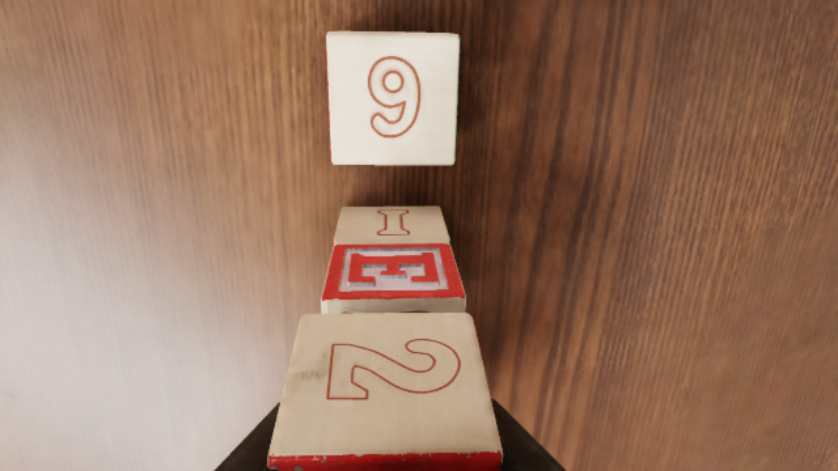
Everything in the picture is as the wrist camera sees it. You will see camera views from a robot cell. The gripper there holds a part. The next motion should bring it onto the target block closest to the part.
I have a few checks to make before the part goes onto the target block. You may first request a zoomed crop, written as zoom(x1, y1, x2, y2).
zoom(150, 91, 530, 471)
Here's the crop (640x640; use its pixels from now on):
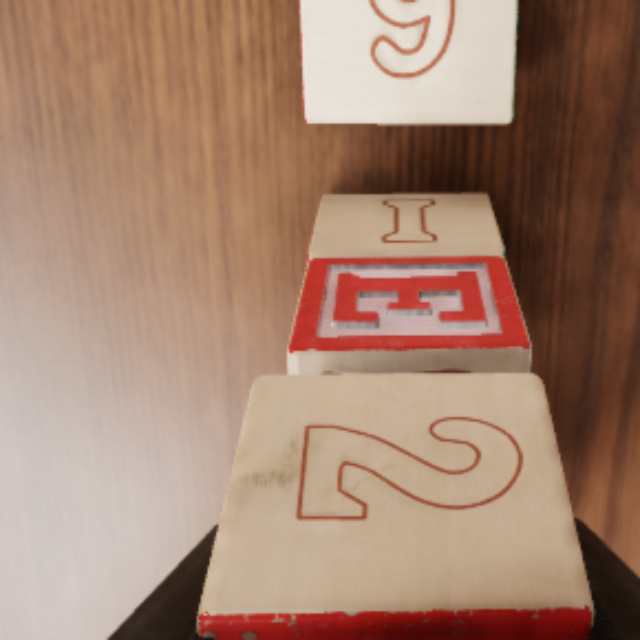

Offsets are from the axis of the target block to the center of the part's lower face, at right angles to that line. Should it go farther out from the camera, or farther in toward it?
Farther out from the camera, 4.6 mm.

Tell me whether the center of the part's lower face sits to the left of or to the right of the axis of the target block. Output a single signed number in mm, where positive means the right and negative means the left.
-1.5

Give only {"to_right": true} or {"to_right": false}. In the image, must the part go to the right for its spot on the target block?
{"to_right": true}

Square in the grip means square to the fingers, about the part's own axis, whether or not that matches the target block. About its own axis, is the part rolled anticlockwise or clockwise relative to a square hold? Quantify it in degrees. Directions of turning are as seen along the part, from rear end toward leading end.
0.8° anticlockwise

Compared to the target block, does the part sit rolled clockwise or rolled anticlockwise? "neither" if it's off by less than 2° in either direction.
neither

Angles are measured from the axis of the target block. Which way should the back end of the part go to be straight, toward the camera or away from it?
Toward the camera, by 7.2°.
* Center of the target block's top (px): (410, 455)
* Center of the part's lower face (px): (398, 479)
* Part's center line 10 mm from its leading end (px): (398, 549)
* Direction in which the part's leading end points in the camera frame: [-0.05, -0.47, 0.88]
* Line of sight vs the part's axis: 42.9°
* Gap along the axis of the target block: 11.3 mm
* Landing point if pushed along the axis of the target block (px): (398, 424)
